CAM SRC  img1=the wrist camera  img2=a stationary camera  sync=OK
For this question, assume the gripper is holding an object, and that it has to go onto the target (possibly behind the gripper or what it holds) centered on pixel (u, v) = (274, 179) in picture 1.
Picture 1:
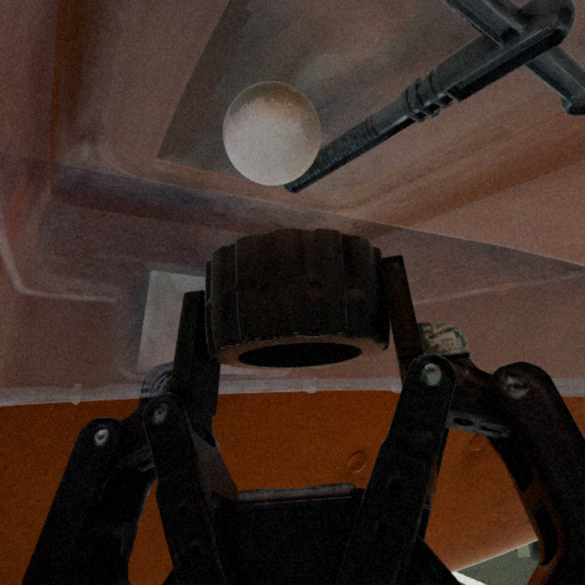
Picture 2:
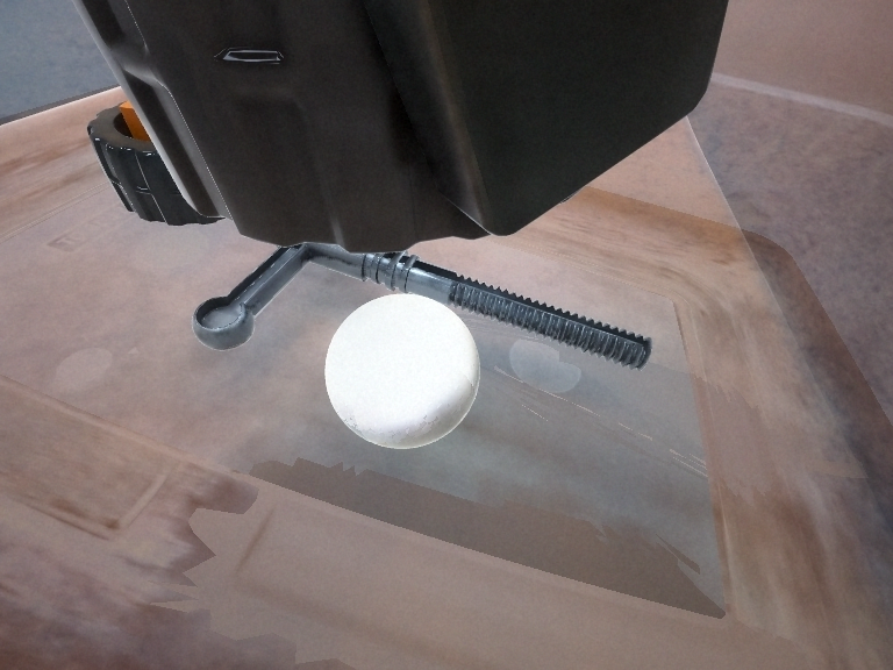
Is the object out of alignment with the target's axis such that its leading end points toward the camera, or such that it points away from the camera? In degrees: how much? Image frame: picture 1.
away, 6°
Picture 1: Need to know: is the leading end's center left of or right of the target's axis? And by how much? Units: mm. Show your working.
Leading end at [294, 266], target at [274, 179]
Gap along the axis ≈ 33.7 mm
Pushed straight on, it lands at [289, 178]
Its miss has a component of 15.3 px right
Scale that way ≈ 2.73 px/mm
Offset = 15.3 / 2.73 = 5.6 mm
Answer: right, 5.6 mm
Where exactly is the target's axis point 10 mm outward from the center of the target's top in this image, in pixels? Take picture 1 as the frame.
[275, 204]
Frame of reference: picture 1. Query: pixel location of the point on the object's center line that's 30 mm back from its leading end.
[299, 351]
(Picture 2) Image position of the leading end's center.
[396, 135]
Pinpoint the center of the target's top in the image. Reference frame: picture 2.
[403, 316]
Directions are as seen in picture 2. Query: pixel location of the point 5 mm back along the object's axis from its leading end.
[392, 99]
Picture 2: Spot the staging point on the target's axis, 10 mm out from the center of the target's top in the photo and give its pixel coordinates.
[403, 279]
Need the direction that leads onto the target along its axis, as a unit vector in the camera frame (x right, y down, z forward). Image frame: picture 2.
[-0.08, 0.68, 0.73]
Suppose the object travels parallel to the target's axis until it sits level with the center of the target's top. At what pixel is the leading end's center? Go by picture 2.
[399, 298]
